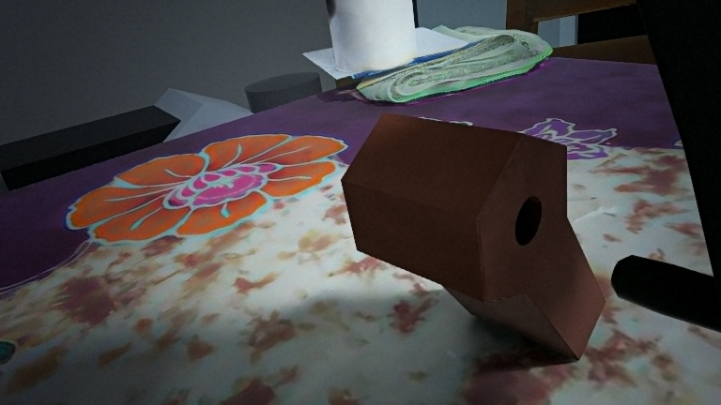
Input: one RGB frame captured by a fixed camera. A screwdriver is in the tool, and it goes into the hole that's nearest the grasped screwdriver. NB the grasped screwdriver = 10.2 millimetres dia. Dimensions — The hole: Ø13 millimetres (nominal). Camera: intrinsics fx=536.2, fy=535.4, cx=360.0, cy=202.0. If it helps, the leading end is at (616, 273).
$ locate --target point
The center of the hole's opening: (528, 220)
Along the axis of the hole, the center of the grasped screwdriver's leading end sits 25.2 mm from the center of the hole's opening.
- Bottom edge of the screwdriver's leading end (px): (610, 292)
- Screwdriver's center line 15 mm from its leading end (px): (696, 298)
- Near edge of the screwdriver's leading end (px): (610, 272)
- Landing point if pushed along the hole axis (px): (510, 241)
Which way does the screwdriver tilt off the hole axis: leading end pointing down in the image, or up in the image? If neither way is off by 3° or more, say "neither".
neither
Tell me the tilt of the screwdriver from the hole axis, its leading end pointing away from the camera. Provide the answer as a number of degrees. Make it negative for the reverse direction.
-1.4
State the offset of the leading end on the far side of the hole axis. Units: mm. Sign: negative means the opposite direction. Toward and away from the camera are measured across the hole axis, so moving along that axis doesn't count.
-6.1
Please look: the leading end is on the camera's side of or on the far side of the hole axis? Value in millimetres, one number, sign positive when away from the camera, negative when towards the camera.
-6.1
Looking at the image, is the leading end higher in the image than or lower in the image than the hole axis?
Lower
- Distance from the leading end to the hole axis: 8.6 mm
